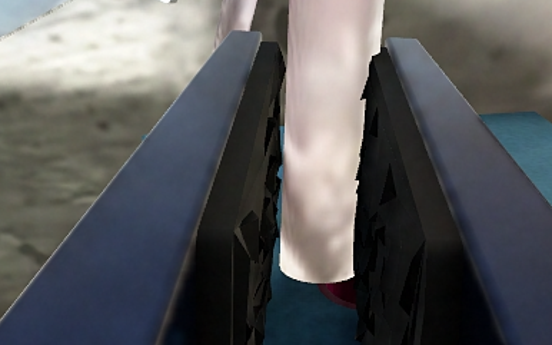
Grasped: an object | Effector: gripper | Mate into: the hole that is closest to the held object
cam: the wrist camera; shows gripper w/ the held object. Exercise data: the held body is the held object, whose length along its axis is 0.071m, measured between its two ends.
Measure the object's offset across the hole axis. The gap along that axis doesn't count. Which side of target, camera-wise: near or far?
Near.
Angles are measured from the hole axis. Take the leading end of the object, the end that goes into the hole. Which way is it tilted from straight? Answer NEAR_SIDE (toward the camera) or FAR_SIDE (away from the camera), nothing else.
NEAR_SIDE
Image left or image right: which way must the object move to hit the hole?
Image right
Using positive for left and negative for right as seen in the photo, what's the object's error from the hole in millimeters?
+6 mm
